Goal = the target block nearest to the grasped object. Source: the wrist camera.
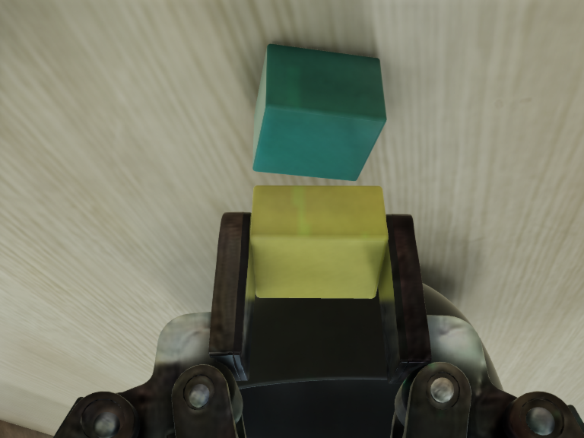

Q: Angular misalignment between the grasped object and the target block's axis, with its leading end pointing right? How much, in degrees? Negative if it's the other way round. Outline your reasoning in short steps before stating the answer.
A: Leading end at [316, 218]
10 mm back along its center line: [316, 248]
If it were straight, that would be at [317, 251]
The difference has a component of 0.2 px left
At about 3.87 px/mm, that's 0.2 / 3.87 = 0.1 mm
Its tail end leans asin(0.1 / 10) = 1° that way, so its leading end points right
Answer: 1
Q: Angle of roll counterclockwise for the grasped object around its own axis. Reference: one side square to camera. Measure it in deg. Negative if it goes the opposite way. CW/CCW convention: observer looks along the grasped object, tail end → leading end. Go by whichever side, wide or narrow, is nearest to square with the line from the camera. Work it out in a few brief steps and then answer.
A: Across its leading end, its midline runs from [255, 217] to [376, 218]
Square to the camera, that would run from [256, 219] to [376, 216]
So it's rolled about 3° clockwise
Answer: -3
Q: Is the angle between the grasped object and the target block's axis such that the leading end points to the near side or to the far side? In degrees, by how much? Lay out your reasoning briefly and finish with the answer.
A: If it were straight, the grasped object would be seen about 60° from end-on
It's seen about 52° from end-on
Its tail end leans 60 - 52 = 8° to the near side, so its leading end points to the far side
Answer: Far side, 8 deg
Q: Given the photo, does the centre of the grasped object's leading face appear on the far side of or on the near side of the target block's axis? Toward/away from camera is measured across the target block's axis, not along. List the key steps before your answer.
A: Leading end at [316, 218], target block at [315, 148]
Gap along the axis ≈ 26.3 mm
Pushed straight on, it lands at [313, 140]
Its miss has a component of 8.3 px to the near side
Scale that way ≈ 2.08 px/mm
Offset = 8.3 / 2.08 = 4.0 mm
Answer: Near side
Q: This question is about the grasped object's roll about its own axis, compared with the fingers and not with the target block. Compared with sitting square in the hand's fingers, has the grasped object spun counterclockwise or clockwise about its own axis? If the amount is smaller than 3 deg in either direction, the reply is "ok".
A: ok
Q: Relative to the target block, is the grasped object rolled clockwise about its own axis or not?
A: No
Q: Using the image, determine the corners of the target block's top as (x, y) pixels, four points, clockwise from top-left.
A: [265, 105], [388, 120], [357, 183], [251, 172]
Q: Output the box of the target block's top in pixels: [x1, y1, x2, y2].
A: [251, 105, 388, 183]
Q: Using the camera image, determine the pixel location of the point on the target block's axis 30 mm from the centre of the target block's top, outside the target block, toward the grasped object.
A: [318, 237]
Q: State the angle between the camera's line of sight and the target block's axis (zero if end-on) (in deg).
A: 53 deg
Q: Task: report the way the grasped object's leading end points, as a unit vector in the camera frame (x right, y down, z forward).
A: [0.01, -0.79, 0.62]
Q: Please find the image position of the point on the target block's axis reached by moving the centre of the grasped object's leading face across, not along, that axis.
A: [318, 225]
